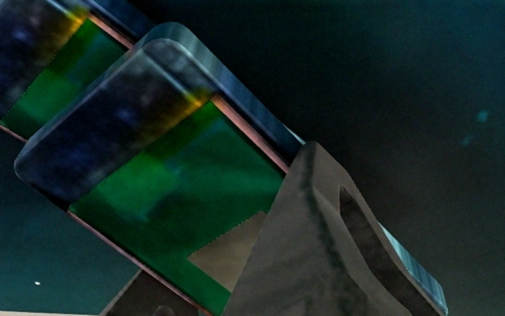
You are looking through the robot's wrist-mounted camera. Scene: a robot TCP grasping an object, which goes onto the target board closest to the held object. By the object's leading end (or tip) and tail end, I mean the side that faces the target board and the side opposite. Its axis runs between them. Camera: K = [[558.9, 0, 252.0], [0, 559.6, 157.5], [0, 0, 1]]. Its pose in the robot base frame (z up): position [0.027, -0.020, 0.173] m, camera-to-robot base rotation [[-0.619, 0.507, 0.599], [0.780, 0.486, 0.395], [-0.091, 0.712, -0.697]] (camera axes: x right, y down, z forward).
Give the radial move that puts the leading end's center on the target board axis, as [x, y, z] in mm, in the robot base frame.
[12.3, -22.7, 0.0]
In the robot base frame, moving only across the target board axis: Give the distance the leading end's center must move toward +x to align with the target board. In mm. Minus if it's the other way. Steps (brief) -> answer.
Move to the right ≈ -25.8 mm, along [-0.47, 0.88, 0.00]
Move away from the viewer ≈ 0.2 mm, along [0.88, 0.47, 0.00]
x: -25.8 × -0.47 + 0.2 × 0.88 = 12.3 mm
So: 12.3
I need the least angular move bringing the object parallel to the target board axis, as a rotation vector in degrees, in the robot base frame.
[-4, 7, 0]
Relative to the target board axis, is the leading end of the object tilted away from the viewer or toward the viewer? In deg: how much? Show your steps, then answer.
If it were straight, the object would be seen about 52° from end-on
It's seen about 44° from end-on
Its tail end leans 52 - 44 = 8° toward the viewer, so its leading end points away from the viewer
So: 8° away
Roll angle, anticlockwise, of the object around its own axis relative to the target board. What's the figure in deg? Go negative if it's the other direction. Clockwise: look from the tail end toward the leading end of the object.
-5
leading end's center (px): [250, 217]
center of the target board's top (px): [168, 160]
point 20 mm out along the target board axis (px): [153, 214]
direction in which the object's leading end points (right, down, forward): [0.06, -0.61, 0.79]
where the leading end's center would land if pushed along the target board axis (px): [255, 177]
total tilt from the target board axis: 8°
